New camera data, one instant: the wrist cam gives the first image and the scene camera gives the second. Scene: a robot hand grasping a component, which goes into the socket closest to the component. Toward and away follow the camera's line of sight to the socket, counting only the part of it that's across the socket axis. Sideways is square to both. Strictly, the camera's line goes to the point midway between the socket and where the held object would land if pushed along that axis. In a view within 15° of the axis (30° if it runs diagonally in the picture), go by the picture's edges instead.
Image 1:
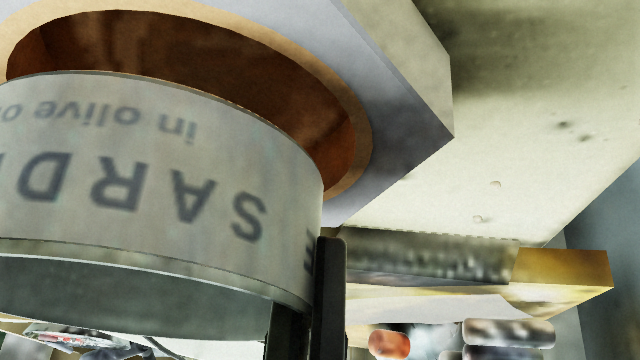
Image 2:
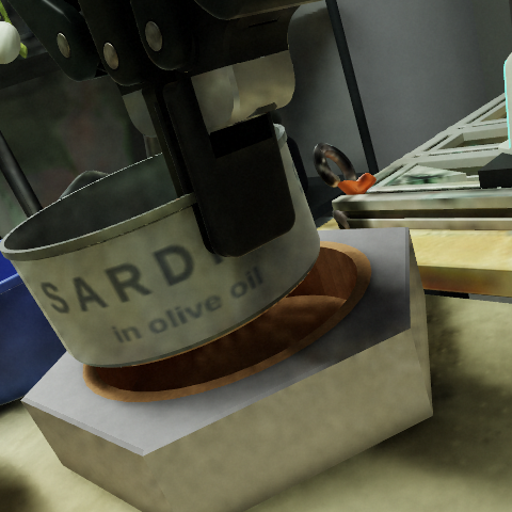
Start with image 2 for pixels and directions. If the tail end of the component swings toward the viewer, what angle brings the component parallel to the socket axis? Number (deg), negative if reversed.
-1.3
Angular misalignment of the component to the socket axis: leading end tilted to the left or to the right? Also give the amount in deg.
right, 1.4°
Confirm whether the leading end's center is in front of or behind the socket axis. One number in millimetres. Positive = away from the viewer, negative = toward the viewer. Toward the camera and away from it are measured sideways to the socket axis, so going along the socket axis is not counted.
4.2
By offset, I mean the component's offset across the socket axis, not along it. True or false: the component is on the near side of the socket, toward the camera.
False
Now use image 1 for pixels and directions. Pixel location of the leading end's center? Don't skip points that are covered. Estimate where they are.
x=163, y=171
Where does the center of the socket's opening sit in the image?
x=192, y=139
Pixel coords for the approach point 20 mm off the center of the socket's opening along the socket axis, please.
x=174, y=211
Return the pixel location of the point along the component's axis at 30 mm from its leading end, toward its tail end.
x=135, y=289
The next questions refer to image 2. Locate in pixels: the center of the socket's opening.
x=224, y=307
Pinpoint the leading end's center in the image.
x=195, y=288
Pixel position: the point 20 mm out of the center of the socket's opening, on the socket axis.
x=200, y=248
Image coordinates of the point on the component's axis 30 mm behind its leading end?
x=152, y=197
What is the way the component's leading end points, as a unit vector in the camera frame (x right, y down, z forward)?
[0.33, 0.83, 0.45]
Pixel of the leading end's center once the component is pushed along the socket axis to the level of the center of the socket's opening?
x=204, y=310
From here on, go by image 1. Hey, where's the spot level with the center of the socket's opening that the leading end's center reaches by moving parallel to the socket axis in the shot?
x=170, y=145
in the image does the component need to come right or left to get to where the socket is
right
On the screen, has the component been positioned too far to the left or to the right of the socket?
It has been positioned too far to the left.
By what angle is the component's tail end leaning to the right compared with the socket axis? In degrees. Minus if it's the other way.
1.1
